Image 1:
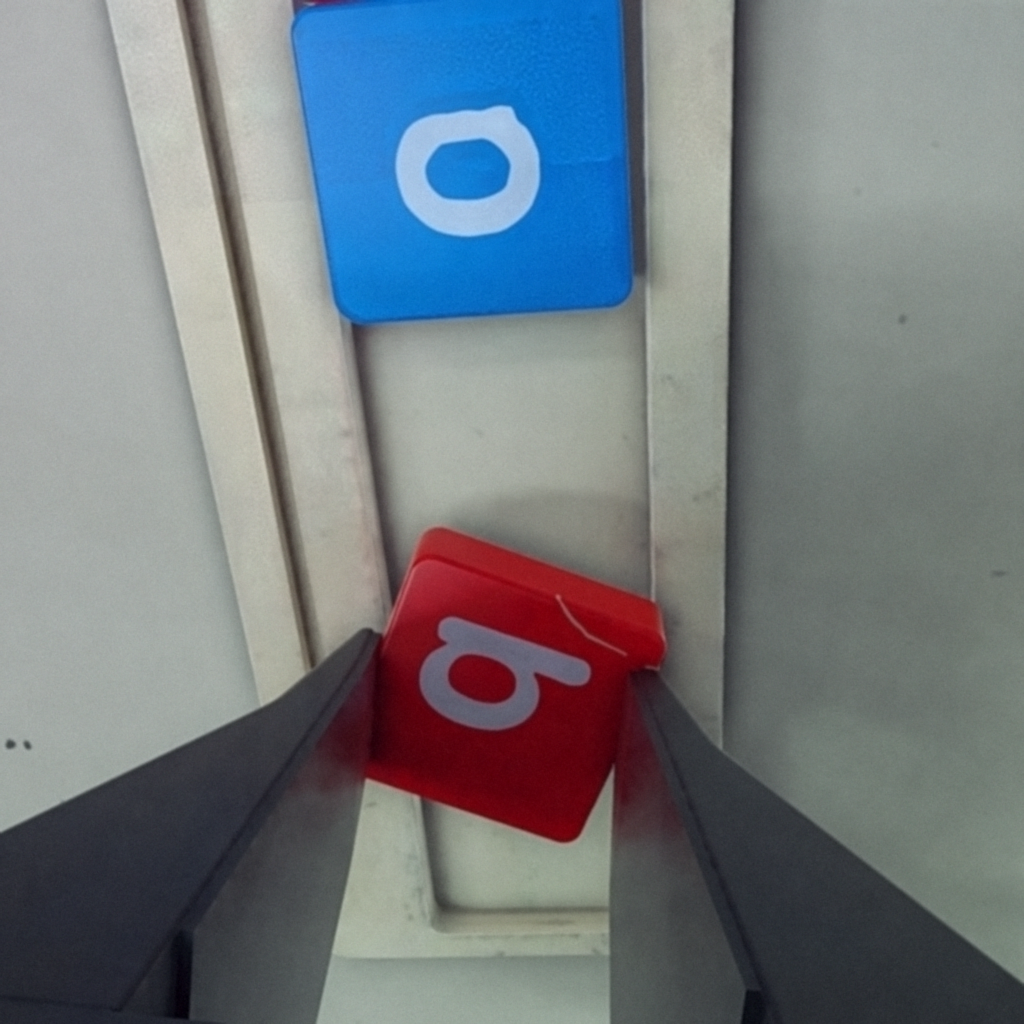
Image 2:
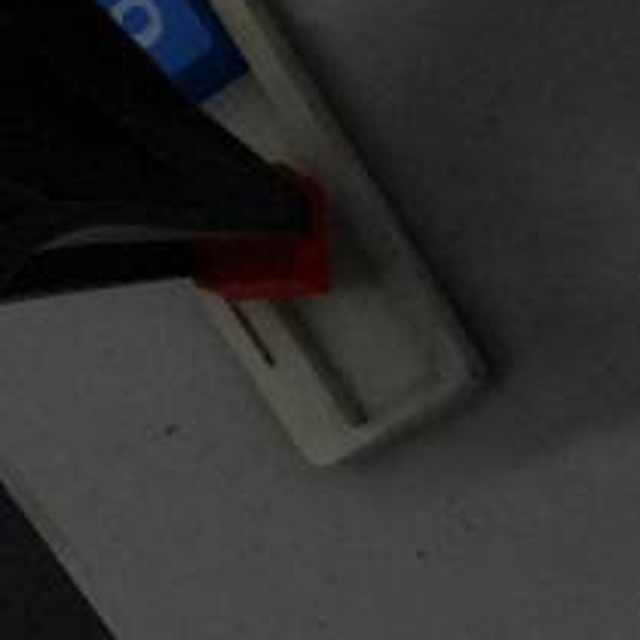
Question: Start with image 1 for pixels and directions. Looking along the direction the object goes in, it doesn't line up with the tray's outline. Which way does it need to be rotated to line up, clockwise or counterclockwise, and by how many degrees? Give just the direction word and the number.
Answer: counterclockwise 24

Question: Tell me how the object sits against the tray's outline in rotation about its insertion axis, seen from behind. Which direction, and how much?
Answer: Clockwise, 24 degrees

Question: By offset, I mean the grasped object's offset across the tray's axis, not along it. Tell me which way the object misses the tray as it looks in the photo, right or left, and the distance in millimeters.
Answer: Left, 2 millimeters

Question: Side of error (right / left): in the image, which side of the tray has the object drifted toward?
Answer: Left

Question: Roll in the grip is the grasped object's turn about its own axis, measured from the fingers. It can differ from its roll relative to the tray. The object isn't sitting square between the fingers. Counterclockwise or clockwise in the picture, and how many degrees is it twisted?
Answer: Clockwise, 15°

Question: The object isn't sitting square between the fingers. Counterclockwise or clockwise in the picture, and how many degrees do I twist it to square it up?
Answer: Counterclockwise, 15°

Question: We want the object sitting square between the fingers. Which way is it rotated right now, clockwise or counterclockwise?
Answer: Right now it's rotated clockwise, by 15°.

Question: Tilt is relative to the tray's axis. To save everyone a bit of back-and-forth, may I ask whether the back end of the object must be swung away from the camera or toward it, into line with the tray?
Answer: Away

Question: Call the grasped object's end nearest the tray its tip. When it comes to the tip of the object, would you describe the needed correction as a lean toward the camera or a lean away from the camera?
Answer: Toward

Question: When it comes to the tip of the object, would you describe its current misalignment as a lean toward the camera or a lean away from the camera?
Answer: Away
